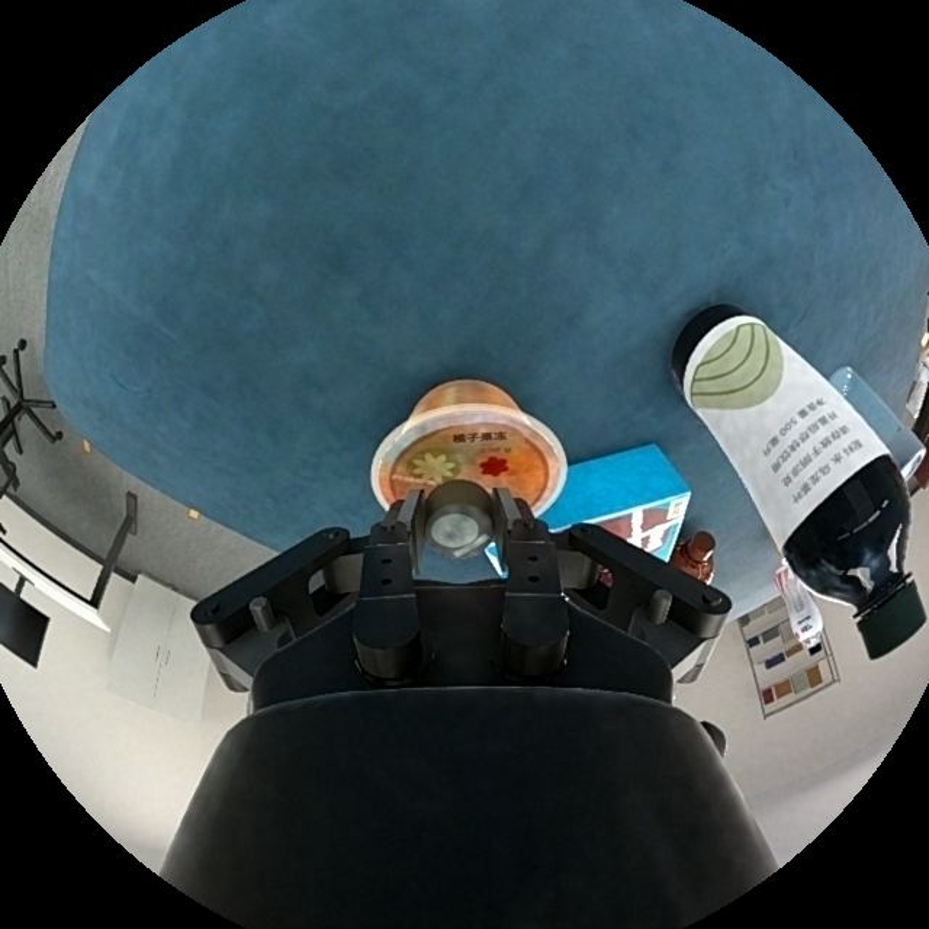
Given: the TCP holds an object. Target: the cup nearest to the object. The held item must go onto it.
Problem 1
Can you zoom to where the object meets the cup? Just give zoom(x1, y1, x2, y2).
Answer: zoom(310, 220, 710, 620)
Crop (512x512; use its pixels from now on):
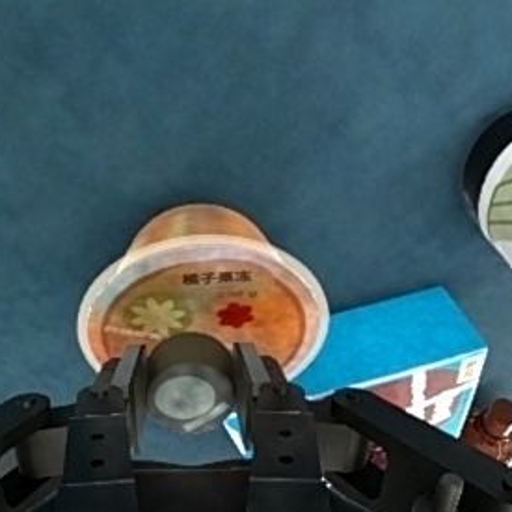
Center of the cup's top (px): [201, 343]
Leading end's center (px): [190, 369]
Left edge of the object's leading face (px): [146, 371]
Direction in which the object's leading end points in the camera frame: [-0.03, -0.48, 0.88]
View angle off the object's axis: 36°
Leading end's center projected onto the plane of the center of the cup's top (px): [189, 343]

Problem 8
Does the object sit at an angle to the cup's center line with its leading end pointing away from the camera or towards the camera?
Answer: Away

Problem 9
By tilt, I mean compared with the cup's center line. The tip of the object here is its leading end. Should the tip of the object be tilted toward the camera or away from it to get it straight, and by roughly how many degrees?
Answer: Toward the camera, 18°

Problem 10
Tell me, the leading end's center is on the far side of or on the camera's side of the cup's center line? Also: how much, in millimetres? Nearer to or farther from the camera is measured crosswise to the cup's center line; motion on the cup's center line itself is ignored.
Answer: 0 mm
